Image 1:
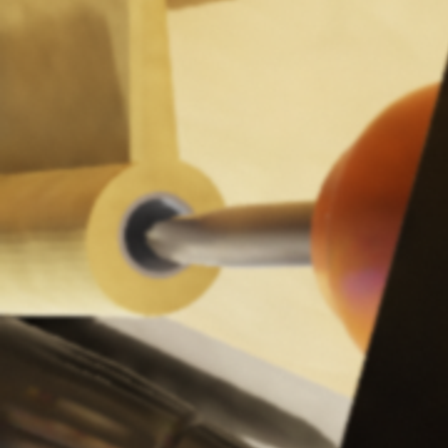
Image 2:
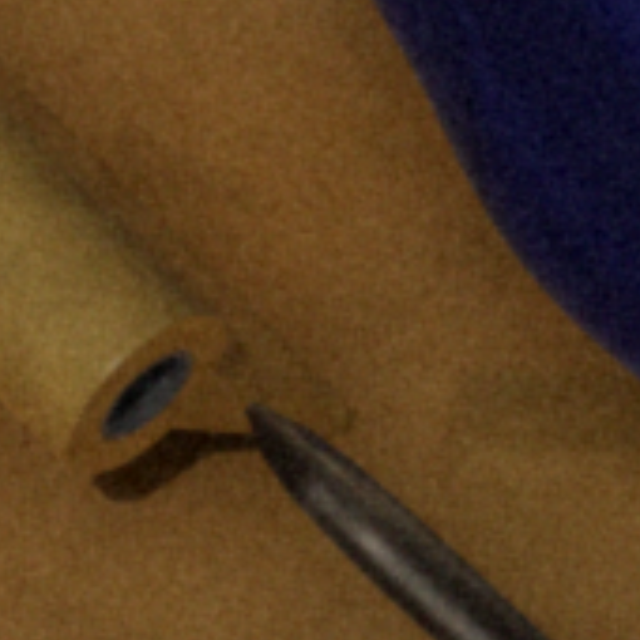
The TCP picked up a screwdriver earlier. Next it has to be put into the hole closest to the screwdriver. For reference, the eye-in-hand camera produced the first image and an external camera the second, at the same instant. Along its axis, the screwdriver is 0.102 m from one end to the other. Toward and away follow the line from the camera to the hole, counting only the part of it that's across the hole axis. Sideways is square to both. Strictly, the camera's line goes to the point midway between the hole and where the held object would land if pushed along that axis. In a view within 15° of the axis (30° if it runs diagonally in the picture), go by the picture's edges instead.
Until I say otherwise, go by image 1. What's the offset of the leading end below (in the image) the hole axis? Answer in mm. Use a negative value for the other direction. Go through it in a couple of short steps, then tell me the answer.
Leading end at (149, 237), hole at (160, 236)
Gap along the axis ≈ 6.9 mm
Pushed straight in, it lands at (114, 238)
Its miss has a component of 0.6 px toward the bottom of the picture
Scale that way ≈ 10.33 px/mm
Offset = 0.6 / 10.33 = 0.1 mm
So: 0.1
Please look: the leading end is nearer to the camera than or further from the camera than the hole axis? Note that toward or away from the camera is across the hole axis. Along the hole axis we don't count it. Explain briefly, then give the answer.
Image 1: leading end at (149, 237), hole at (160, 236)
Image 2: leading end at (250, 406), hole at (146, 395)
Let g be the gap along the axis, d the offset away from image 1's camera, and s the offset downward in image 1
s ≈ 0.1 mm
In image 1 it looks -1.0 mm out along the axis: 0.48 g + 0.88 d = -1.0
In image 2 it looks 6.0 mm out along the axis: 0.92 g + 0.07 d - 0.39 s = 6.0
Solving: g = 6.9 mm, d = -4.9 mm
So: nearer
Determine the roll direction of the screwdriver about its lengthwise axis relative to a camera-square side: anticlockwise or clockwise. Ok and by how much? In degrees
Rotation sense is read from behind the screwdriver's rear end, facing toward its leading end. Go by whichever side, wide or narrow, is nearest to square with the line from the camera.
anticlockwise, 8°
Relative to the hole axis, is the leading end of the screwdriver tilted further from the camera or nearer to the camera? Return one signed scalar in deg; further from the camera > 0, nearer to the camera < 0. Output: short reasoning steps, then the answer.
If it were straight, the screwdriver would be seen about 28° from end-on
It's seen about 28° from end-on
Its rear end leans 28 - 28 = 0°
So: 0
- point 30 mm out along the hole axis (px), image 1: (331, 229)
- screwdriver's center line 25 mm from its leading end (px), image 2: (475, 631)
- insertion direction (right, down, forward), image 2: [-0.66, -0.63, 0.41]
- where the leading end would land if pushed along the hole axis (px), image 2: (188, 346)
